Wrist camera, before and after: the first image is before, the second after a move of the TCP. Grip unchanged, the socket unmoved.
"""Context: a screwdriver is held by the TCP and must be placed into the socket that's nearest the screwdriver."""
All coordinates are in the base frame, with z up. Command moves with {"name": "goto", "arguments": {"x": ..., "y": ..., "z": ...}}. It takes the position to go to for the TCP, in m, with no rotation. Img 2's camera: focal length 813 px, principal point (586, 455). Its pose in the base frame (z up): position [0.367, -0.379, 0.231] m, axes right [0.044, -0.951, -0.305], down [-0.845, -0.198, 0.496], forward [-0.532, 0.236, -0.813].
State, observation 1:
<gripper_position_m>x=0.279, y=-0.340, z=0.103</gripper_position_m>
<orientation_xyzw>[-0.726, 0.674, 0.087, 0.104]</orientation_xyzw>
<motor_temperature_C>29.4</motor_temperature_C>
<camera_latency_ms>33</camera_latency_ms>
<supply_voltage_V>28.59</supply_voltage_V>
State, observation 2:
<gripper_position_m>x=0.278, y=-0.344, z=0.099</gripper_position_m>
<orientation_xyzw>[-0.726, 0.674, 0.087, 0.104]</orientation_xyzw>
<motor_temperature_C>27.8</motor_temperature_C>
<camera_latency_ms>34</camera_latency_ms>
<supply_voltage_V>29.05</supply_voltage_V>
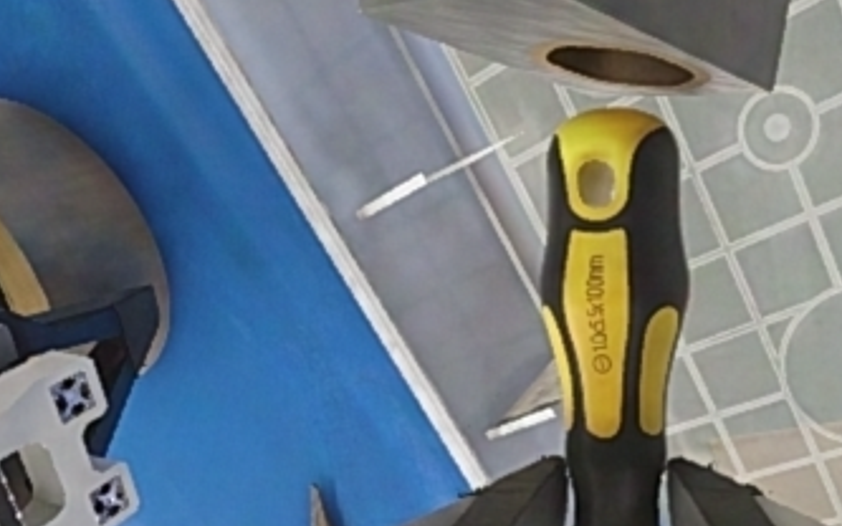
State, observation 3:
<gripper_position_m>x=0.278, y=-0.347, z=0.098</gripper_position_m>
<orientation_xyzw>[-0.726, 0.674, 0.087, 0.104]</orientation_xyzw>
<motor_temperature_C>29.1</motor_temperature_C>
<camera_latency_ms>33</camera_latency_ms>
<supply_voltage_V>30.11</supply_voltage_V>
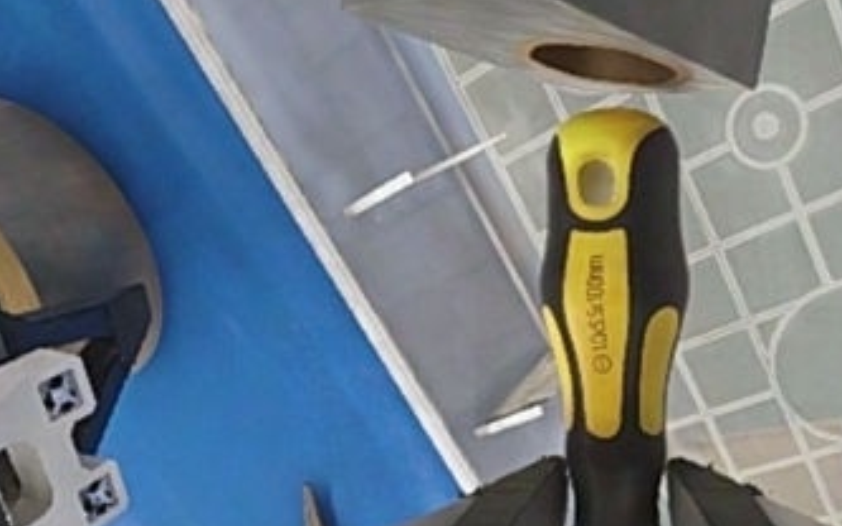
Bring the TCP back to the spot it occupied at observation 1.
{"name": "goto", "arguments": {"x": 0.279, "y": -0.340, "z": 0.103}}
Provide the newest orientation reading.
[-0.726, 0.674, 0.087, 0.104]
